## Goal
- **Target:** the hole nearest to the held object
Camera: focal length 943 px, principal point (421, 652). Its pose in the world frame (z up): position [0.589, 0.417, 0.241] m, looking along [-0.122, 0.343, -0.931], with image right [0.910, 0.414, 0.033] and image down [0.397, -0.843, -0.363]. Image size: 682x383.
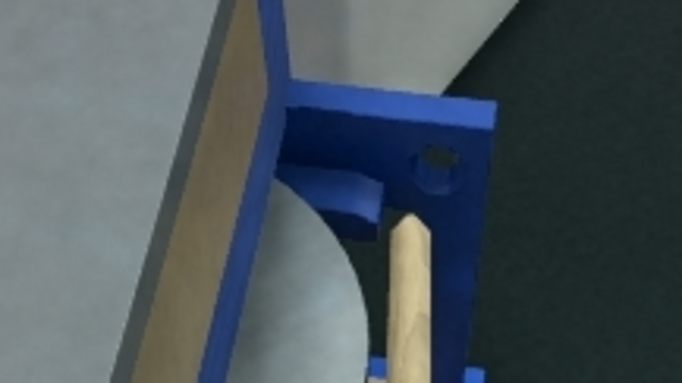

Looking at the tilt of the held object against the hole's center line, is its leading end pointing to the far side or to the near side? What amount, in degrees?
Far side, 11°
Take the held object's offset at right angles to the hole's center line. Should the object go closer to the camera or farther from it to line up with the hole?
Closer
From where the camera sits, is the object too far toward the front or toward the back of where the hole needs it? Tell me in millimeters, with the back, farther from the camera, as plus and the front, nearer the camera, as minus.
+2.8 mm
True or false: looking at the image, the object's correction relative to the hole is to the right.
True
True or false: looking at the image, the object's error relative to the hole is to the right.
False
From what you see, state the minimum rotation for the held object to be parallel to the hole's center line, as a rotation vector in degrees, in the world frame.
[10, 3, -6]
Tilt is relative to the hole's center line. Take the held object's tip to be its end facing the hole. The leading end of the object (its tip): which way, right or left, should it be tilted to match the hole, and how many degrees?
Right, 5°
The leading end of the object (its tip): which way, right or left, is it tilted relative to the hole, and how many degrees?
Left, 5°
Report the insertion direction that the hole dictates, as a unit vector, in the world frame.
[-0.31, 0.95, 0.01]
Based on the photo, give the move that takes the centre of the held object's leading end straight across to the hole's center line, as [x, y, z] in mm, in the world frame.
[3.9, 1.2, 2.4]
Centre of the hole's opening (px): (437, 170)
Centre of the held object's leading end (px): (411, 221)
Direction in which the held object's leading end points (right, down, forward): [0.01, -0.86, 0.51]
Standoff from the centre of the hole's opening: 12.2 mm
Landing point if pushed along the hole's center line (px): (418, 178)
